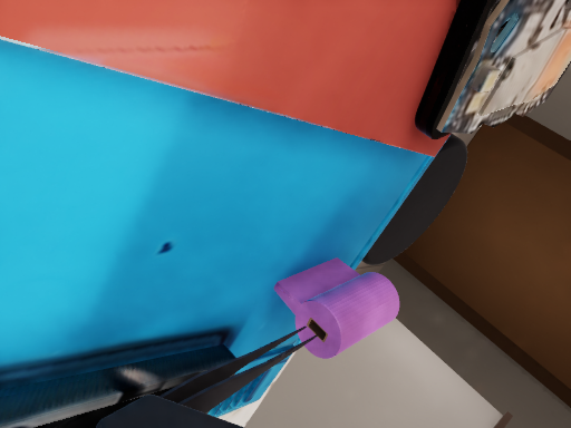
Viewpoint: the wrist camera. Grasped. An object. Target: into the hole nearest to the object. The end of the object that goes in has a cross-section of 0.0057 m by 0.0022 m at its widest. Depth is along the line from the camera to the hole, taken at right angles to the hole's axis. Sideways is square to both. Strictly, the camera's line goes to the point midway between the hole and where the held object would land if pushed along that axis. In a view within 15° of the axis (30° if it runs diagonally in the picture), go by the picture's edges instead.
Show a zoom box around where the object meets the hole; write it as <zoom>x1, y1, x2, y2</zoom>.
<zoom>230, 270, 350, 390</zoom>
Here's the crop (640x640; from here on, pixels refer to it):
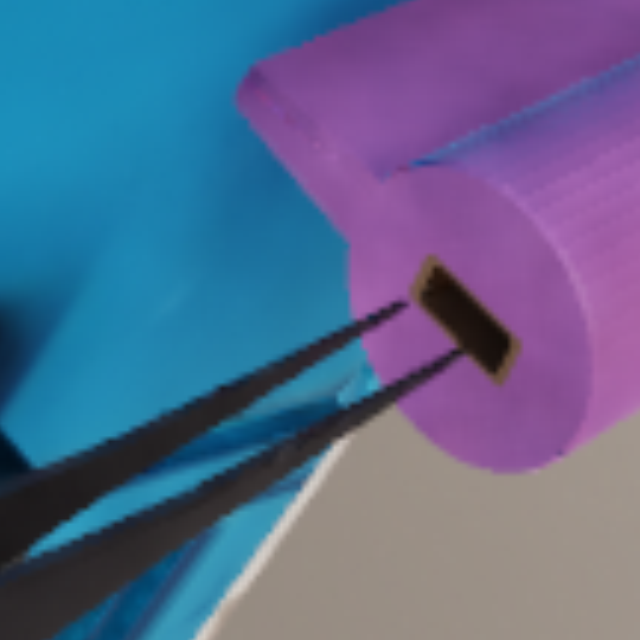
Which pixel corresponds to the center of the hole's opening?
[465, 319]
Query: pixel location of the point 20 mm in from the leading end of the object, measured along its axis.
[219, 452]
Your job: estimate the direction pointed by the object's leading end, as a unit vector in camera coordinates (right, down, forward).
[0.62, -0.17, 0.76]
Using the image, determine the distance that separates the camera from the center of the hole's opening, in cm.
17.2 cm
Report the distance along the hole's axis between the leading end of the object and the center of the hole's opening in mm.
3.1 mm
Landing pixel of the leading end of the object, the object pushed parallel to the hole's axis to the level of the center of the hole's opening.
[466, 309]
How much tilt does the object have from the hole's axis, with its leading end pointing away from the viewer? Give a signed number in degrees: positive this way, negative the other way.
5
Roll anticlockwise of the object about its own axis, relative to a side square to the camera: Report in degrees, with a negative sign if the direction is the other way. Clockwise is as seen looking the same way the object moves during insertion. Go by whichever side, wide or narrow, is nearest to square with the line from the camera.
30
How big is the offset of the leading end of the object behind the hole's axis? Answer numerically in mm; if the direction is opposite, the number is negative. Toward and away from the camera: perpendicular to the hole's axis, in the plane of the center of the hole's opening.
-0.5
